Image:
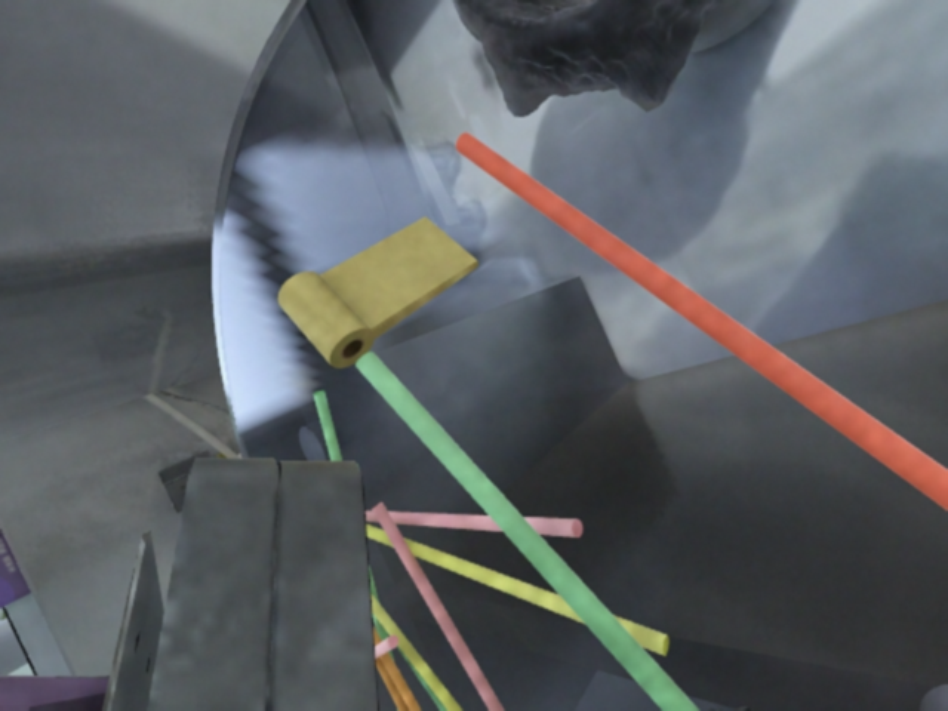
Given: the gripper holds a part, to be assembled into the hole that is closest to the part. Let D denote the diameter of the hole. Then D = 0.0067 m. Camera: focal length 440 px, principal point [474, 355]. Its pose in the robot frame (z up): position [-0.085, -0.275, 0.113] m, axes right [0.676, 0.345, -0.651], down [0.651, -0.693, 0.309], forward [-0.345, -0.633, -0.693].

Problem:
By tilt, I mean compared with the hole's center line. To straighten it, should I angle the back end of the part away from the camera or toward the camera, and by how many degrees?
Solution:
Toward the camera, 8 degrees
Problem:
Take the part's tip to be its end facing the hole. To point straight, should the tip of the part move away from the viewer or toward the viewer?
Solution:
away
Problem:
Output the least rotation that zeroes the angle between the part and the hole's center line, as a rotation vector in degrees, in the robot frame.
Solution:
[0, -5, 7]
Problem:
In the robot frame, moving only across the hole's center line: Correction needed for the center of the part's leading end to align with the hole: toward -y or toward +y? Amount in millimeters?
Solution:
-y, 4.7 mm
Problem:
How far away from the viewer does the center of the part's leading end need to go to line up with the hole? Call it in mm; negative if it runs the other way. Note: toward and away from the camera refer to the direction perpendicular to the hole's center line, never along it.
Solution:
5.5
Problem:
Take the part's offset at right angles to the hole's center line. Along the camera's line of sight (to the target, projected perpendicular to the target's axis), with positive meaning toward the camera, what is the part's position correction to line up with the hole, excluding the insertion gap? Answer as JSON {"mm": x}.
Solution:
{"mm": -5.5}
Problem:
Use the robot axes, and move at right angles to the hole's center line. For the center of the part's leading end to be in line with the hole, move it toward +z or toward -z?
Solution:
-z
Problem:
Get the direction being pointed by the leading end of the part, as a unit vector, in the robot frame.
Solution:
[-0.99, 0.11, 0.08]
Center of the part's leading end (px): [364, 359]
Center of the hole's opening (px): [352, 348]
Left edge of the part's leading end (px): [355, 366]
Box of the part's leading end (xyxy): [355, 351, 373, 367]
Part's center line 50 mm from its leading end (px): [491, 500]
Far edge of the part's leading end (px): [367, 362]
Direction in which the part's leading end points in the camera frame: [-0.68, -0.70, 0.21]
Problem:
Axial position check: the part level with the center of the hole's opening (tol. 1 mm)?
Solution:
No
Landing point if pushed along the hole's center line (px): [347, 339]
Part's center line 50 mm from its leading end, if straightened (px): [491, 499]
